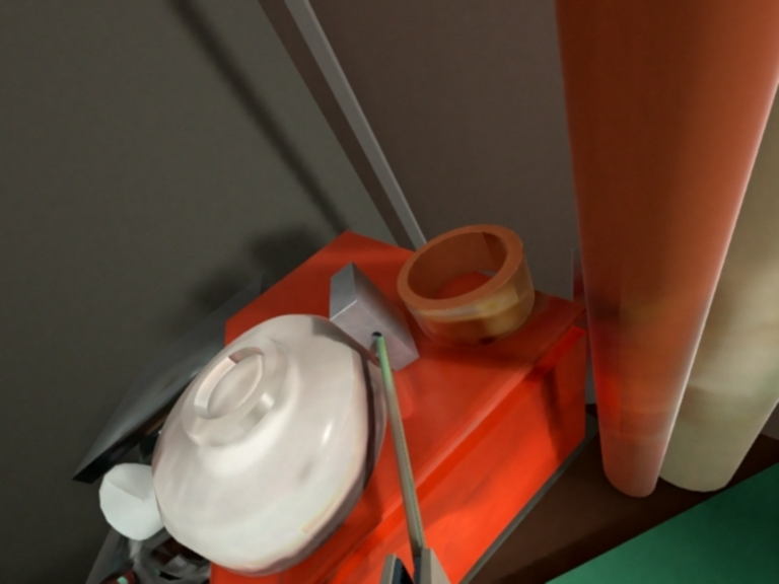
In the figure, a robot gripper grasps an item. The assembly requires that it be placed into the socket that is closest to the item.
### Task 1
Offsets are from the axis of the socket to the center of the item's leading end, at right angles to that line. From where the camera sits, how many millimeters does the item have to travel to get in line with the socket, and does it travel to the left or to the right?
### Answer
2.6 mm, to the left
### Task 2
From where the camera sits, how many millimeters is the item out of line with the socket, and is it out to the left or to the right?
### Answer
2.6 mm, to the right
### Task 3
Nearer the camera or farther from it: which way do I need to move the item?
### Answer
Nearer the camera.
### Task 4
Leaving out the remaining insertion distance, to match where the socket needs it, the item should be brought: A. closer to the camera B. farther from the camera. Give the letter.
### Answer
A
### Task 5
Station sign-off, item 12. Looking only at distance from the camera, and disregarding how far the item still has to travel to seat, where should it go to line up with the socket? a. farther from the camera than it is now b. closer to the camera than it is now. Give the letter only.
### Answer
b
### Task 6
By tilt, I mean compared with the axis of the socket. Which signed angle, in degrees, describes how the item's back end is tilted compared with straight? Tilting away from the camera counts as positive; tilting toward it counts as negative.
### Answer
+13°
